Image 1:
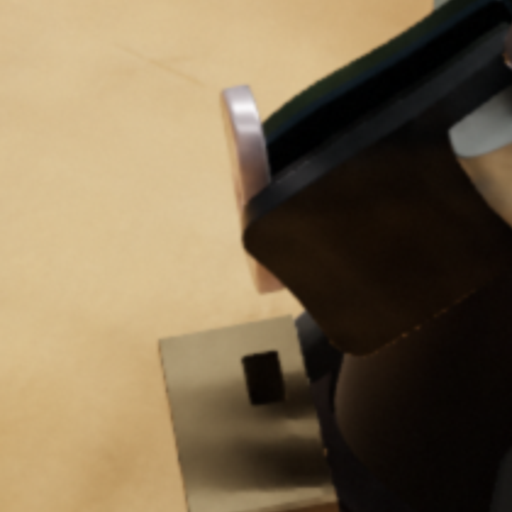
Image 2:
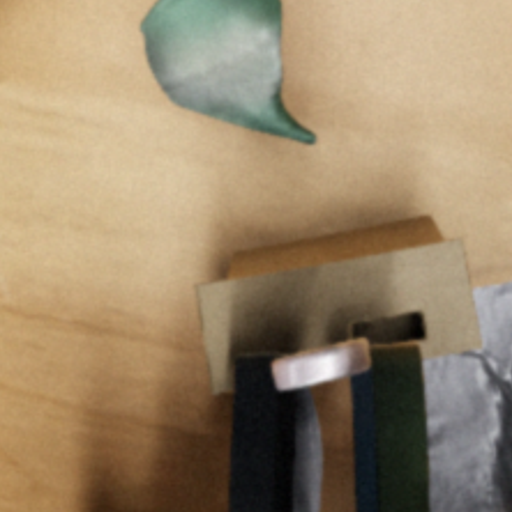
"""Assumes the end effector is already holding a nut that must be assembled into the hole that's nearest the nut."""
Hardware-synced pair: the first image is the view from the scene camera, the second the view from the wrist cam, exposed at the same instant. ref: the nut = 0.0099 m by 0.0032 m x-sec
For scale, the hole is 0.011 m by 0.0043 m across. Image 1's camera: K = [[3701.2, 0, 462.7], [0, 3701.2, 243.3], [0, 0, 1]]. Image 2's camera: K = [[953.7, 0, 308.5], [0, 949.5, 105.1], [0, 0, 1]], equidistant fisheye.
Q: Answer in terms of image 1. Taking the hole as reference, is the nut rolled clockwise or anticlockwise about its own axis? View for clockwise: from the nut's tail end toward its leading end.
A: anticlockwise
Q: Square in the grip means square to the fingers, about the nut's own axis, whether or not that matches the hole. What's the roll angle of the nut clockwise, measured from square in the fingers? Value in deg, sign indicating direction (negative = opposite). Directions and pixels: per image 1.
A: -10
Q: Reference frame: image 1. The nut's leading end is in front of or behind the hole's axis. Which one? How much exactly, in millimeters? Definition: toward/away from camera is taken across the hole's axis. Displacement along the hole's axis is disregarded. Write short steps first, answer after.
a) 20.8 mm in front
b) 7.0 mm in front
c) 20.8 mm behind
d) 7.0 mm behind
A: Leading end at [268, 284], hole at [264, 377]
Gap along the axis ≈ 16.4 mm
Pushed straight in, it lands at [289, 407]
Its miss has a component of 33.6 px toward the viewer
Scale that way ≈ 4.78 px/mm
Offset = 33.6 / 4.78 = 7.0 mm
Answer: b
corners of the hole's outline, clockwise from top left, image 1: [240, 356], [277, 349], [288, 399], [251, 407]
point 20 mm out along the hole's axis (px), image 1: [238, 228]
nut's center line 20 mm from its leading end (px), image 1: [243, 126]
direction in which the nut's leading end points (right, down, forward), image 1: [0.11, 0.85, 0.51]
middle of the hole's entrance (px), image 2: [387, 331]
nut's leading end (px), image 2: [332, 358]
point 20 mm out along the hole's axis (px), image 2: [386, 332]
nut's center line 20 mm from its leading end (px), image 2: [320, 365]
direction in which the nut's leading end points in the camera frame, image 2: [0.09, 0.22, 0.97]
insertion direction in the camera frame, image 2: [0.09, 0.23, 0.97]
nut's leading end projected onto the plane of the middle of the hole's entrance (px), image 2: [339, 354]
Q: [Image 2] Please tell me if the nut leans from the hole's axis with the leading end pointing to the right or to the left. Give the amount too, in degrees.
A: 0°
